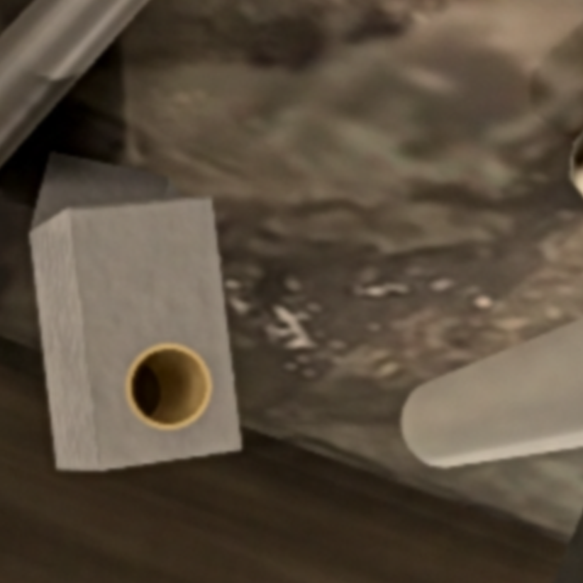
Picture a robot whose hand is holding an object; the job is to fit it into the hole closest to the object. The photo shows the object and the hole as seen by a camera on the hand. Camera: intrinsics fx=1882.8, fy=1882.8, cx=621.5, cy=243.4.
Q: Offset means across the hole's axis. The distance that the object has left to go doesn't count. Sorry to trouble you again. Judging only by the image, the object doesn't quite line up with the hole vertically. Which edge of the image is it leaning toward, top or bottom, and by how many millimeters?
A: Bottom, 9 mm

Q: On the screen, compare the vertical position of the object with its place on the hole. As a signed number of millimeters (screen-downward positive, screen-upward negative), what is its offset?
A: +9 mm

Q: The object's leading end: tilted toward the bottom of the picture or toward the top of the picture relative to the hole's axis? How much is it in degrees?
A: down, 5°

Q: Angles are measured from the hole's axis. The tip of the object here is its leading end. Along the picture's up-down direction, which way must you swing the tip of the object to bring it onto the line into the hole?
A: Upward

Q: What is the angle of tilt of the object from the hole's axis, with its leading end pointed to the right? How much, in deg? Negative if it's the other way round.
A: -1

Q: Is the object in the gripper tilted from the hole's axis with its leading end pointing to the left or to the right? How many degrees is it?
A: left, 1°

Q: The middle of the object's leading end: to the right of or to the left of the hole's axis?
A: left

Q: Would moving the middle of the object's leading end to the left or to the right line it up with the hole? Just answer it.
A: right
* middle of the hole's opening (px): [169, 386]
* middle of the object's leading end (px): [438, 424]
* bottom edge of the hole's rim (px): [168, 424]
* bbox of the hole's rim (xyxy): [131, 348, 206, 424]
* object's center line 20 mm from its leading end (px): [506, 405]
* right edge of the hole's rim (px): [206, 387]
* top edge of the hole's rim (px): [170, 348]
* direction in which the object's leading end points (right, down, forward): [-0.46, 0.19, 0.87]
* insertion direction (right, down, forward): [-0.45, 0.10, 0.89]

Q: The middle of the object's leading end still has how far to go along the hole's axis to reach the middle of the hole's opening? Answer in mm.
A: Hard to tell from nearly end-on: about 135 to 173 mm. A side view would help.
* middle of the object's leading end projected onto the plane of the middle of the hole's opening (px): [161, 436]
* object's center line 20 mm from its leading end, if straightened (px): [504, 421]
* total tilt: 5°
